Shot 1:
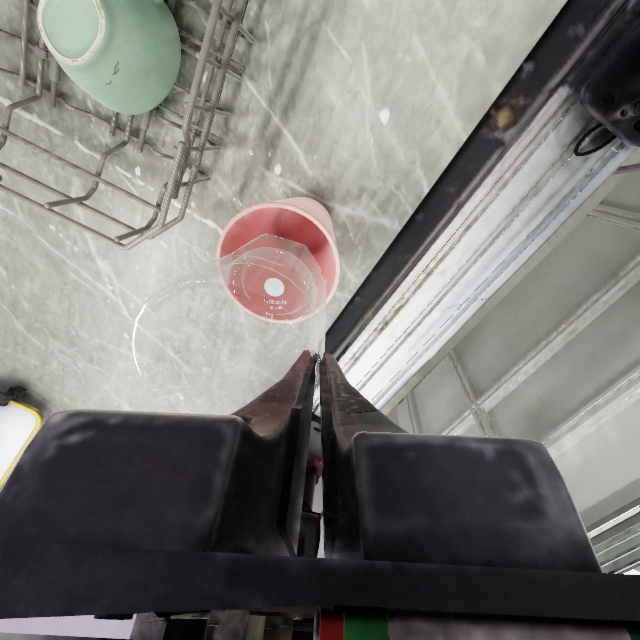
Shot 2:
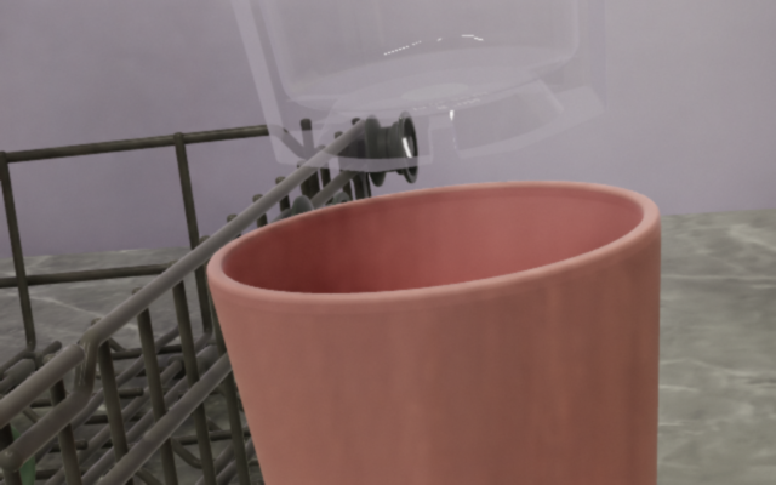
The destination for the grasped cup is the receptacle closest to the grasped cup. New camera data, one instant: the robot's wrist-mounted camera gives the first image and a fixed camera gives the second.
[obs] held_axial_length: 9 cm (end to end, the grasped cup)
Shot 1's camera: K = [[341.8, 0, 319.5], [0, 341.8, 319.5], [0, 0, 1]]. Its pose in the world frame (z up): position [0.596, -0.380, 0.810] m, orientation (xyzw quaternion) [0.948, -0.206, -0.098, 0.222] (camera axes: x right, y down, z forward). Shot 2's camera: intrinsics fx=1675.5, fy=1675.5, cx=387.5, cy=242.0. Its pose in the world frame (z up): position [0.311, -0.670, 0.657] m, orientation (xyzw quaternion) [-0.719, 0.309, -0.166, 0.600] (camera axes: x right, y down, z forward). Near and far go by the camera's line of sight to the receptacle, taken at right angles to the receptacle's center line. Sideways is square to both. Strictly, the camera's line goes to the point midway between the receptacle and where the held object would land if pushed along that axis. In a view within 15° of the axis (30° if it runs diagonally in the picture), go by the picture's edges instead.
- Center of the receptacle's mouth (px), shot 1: (277, 268)
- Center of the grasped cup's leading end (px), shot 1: (276, 283)
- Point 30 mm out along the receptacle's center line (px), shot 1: (267, 284)
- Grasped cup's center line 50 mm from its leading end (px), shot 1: (253, 322)
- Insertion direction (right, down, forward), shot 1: [0.09, -0.46, 0.88]
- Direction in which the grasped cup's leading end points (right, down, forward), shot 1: [0.13, -0.51, 0.85]
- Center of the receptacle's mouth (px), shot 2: (431, 232)
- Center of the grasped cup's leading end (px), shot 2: (439, 123)
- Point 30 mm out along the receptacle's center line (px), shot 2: (411, 79)
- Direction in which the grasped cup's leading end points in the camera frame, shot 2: [0.15, 0.95, 0.28]
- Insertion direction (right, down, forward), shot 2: [0.13, 0.97, 0.23]
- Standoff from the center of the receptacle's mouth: 21.1 mm
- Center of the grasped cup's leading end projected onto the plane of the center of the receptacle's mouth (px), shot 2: (453, 231)
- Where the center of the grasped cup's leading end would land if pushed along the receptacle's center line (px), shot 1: (282, 272)

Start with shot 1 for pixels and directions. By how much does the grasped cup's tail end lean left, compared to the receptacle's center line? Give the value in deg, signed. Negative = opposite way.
0

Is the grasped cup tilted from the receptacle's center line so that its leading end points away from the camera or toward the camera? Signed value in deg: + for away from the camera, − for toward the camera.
-4
